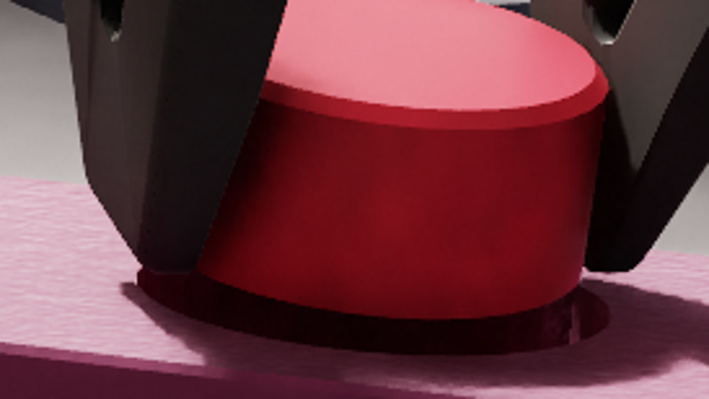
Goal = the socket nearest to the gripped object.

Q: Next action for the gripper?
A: Tilt the gripped object's rear end 3 degrees left and 5 degrees away from the camera, pivoting on its leading end. Shift the gripped object 1.2 mm right and 1.3 mm towards the camera. Then push it straight in.

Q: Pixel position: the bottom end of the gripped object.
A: (361, 241)

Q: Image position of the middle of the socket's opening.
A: (374, 294)

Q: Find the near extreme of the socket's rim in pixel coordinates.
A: (369, 352)

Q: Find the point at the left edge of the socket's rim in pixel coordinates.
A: (136, 274)

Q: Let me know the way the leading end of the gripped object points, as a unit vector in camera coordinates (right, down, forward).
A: [-0.13, 0.93, 0.34]

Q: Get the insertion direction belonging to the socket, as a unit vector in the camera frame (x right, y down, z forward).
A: [-0.08, 0.96, 0.25]

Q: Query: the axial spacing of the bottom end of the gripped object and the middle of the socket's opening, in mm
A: 3.3 mm

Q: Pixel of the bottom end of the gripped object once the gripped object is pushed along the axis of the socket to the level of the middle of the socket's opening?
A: (357, 288)
